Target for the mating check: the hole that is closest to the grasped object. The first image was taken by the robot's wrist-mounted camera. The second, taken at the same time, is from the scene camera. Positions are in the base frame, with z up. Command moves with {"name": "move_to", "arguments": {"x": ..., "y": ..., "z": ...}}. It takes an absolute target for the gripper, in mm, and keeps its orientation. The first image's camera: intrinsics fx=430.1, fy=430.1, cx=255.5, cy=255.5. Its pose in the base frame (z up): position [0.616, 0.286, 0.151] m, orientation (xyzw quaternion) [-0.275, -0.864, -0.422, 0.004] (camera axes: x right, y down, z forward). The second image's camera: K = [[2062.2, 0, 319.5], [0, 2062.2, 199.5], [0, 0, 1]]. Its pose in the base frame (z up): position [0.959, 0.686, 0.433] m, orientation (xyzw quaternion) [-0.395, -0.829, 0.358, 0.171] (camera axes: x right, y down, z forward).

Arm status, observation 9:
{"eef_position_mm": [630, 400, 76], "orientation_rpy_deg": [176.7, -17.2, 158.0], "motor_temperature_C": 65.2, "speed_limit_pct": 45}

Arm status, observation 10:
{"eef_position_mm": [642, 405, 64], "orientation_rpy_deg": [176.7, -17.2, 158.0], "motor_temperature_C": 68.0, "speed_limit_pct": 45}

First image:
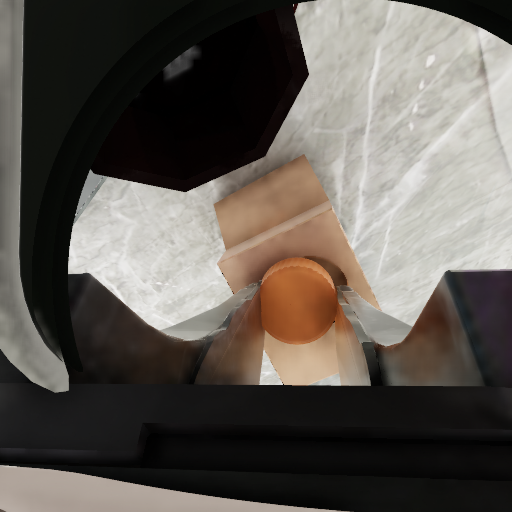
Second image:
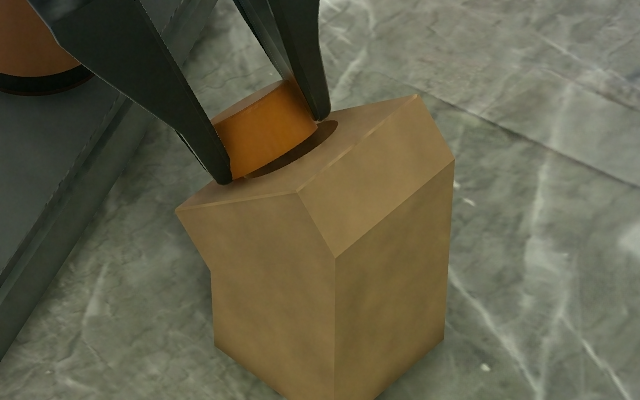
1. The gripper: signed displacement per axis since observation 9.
[12, 5, -12]
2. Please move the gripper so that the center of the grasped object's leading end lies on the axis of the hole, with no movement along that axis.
{"name": "move_to", "arguments": {"x": 638, "y": 407, "z": 66}}
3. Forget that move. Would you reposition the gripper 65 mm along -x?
{"name": "move_to", "arguments": {"x": 577, "y": 405, "z": 64}}
